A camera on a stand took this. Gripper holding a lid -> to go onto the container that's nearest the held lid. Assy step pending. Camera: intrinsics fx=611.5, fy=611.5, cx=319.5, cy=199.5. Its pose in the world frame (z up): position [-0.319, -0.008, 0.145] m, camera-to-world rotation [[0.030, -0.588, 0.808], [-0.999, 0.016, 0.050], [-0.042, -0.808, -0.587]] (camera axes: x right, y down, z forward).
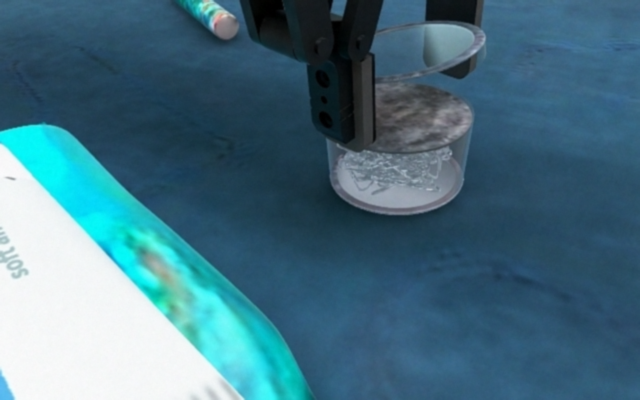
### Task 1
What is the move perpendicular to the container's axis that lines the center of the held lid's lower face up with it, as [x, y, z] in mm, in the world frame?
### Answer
[-3.5, 1.9, 0.0]
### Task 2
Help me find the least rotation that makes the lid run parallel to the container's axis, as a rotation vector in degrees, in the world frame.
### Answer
[10, -5, 0]
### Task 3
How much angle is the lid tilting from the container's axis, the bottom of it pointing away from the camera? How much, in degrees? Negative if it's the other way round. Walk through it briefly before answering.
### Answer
If it were straight, the lid would be seen about 66° from end-on
It's seen about 70° from end-on
Its upper end leans 70 - 66 = 4° away from the camera, so its bottom points towards the camera
=> -4
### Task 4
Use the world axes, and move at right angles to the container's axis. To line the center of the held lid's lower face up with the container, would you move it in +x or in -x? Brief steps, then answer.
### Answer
Move right ≈ -1.5 mm, along [-0.09, -1.00, 0.00]
Move away from the camera ≈ -3.6 mm, along [1.00, -0.09, 0.00]
x: -1.5 × -0.09 + -3.6 × 1.0 = -3.5 mm
=> -x
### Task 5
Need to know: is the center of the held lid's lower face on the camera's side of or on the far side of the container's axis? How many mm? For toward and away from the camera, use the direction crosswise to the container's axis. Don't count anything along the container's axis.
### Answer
far side, 3.6 mm
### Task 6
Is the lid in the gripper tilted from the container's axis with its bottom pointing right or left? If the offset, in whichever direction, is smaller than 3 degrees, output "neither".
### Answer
right
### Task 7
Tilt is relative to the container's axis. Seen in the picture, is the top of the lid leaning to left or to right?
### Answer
left
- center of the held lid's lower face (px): (404, 63)
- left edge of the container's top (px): (323, 112)
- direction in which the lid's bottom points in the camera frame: [0.22, 0.84, 0.50]
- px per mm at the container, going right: 2.6
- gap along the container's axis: 19.4 mm
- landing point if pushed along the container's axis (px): (402, 109)
